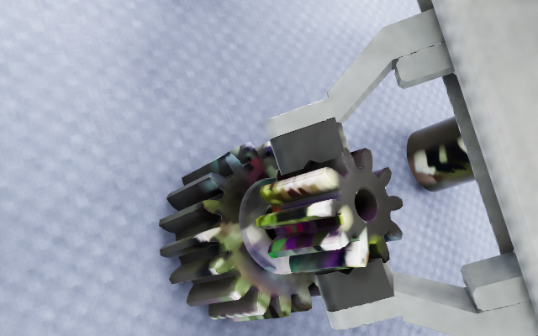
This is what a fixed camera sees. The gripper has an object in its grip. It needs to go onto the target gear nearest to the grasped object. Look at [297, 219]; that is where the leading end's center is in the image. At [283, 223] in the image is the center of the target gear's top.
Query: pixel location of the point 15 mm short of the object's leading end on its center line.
[336, 211]
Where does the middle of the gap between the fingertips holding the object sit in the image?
[296, 222]
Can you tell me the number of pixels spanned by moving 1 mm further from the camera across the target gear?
2.7
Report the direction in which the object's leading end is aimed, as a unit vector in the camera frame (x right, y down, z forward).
[-0.63, 0.21, 0.75]
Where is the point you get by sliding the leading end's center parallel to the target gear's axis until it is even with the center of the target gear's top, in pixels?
[290, 221]
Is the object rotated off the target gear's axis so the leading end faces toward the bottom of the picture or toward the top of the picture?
Up
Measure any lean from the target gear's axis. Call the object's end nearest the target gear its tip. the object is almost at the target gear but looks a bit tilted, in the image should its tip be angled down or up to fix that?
its tip should be angled down.
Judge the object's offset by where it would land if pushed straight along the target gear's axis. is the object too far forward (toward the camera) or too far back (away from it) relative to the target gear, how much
too far back, 2.7 mm
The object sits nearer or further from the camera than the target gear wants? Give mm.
Further, 2.7 mm.
